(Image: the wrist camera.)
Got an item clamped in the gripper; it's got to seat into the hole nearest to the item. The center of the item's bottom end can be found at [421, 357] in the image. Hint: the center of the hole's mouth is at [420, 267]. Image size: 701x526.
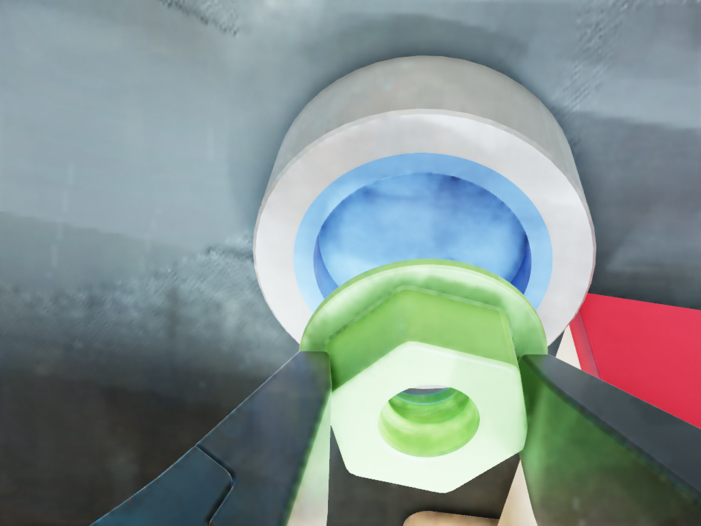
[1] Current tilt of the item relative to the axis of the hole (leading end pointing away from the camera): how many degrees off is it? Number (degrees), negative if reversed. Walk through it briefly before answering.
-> If it were straight, the item would be seen about 42° from end-on
It's seen about 41° from end-on
Its back end leans 42 - 41 = 1° closer to the camera, so its leading end points farther from the camera
=> 1
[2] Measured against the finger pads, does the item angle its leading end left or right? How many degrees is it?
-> right, 2°
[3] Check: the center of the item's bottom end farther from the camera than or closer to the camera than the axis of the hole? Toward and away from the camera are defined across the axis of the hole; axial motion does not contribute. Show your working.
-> Leading end at [421, 357], hole at [420, 267]
Gap along the axis ≈ 23.9 mm
Pushed straight in, it lands at [423, 259]
Its miss has a component of 8.3 px closer to the camera
Scale that way ≈ 4.92 px/mm
Offset = 8.3 / 4.92 = 1.7 mm
=> closer
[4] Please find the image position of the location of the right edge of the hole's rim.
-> [531, 269]
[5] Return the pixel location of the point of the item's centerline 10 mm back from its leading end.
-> [427, 408]
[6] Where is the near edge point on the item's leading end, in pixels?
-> [423, 255]
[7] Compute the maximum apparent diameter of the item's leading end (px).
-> 247 px
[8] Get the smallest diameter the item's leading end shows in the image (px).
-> 186 px
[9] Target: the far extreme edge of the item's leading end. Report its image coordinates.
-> [420, 443]
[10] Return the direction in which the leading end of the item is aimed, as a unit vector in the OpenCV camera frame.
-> [0.00, -0.56, 0.83]
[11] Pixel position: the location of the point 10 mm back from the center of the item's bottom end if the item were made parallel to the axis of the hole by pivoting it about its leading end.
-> [420, 409]
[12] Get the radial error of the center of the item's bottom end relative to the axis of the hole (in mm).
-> 1.7 mm
